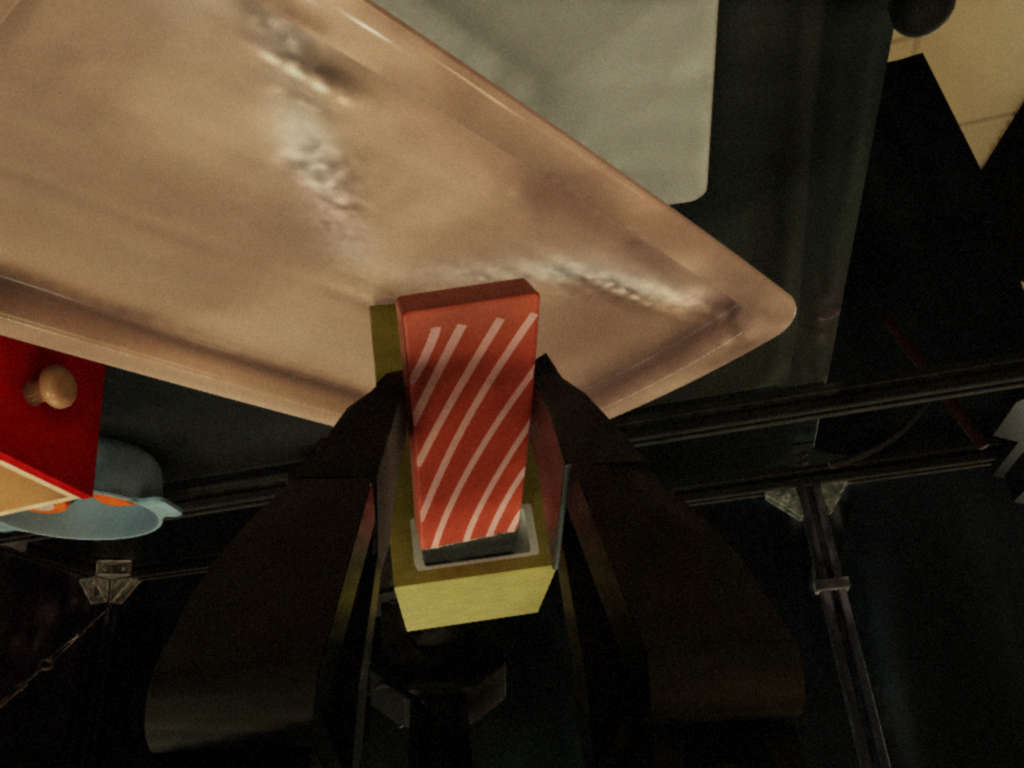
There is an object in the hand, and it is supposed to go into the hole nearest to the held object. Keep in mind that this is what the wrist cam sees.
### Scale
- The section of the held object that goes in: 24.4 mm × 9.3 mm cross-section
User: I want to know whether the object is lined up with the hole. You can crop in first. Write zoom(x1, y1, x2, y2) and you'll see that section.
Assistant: zoom(220, 250, 570, 600)
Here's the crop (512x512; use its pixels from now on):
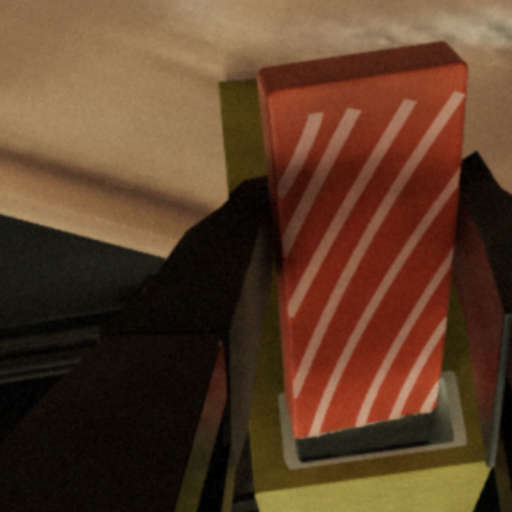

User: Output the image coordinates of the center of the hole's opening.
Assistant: [372, 419]

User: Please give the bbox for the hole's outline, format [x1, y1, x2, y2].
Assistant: [290, 376, 454, 463]

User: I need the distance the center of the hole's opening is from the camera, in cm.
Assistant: 20.3 cm

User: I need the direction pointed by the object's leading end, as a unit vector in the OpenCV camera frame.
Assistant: [-0.05, 0.65, 0.76]

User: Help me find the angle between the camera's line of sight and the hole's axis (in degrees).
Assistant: 16.8°

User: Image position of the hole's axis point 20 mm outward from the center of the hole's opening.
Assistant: [374, 381]

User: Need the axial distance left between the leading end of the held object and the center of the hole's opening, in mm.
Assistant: 3 mm

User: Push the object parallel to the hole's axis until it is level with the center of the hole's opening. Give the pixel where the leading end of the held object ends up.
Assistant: [360, 409]

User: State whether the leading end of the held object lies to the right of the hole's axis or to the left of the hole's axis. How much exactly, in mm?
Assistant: Left, 2 mm

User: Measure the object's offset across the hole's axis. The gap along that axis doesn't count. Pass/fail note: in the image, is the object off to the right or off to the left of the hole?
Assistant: Off to the left

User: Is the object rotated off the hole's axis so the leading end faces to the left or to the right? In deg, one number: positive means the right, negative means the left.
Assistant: 1.1

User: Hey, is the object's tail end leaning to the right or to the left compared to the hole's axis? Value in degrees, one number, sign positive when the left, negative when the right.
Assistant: 1.1

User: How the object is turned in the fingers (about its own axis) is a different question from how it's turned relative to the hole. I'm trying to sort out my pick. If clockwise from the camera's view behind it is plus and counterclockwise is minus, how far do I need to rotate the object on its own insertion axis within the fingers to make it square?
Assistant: 12.3°

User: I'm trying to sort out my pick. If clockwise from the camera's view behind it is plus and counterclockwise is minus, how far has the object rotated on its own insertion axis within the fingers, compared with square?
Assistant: -12.3°

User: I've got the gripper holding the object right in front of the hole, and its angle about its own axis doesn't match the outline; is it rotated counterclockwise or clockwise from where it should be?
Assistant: It's rotated 5.5° counterclockwise from where it should be.

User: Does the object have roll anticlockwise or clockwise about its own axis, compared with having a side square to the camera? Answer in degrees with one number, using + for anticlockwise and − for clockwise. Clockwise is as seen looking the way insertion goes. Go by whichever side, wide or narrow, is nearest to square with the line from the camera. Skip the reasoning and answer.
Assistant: 13.2

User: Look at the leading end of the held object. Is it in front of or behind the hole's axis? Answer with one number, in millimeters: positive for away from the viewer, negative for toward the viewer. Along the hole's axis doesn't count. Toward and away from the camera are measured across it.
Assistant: 2

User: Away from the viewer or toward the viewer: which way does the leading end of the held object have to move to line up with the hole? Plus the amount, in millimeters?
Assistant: Toward, 2 mm

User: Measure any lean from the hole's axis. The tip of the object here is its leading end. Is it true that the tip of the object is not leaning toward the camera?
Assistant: No

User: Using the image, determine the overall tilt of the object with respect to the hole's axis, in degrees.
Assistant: 12.9°
